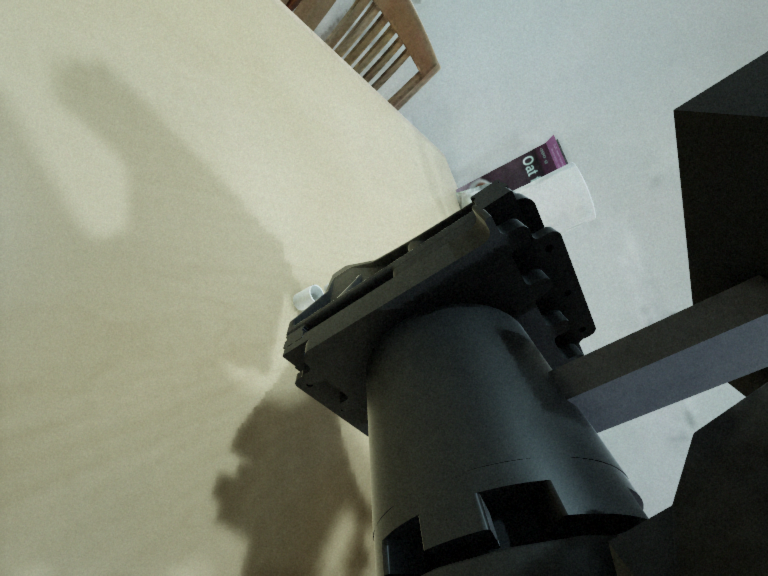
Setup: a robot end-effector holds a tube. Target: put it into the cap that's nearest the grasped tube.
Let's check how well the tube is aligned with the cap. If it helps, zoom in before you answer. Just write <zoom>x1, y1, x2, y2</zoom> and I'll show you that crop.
<zoom>260, 250, 360, 350</zoom>
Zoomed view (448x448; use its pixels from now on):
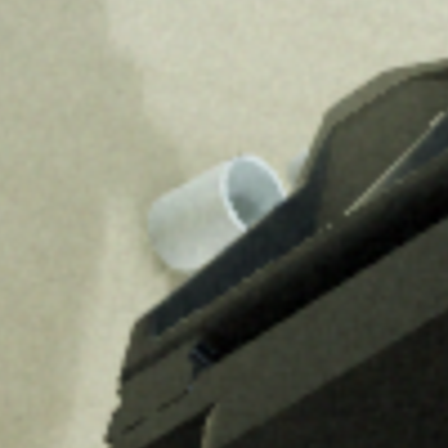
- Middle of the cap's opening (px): (255, 197)
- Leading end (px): (300, 176)
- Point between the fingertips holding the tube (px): (403, 135)
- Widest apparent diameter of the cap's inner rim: 78 px
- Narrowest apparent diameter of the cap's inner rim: 51 px
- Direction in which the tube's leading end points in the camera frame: [-0.82, 0.20, 0.54]
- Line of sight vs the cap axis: 50.3°
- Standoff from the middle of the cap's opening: 15 mm
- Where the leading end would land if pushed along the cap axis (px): (230, 209)

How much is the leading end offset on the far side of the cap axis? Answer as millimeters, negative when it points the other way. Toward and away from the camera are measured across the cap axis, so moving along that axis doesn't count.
-7

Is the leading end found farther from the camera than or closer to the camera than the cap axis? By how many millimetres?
Closer, 7 mm

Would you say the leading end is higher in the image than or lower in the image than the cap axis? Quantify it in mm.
0 mm
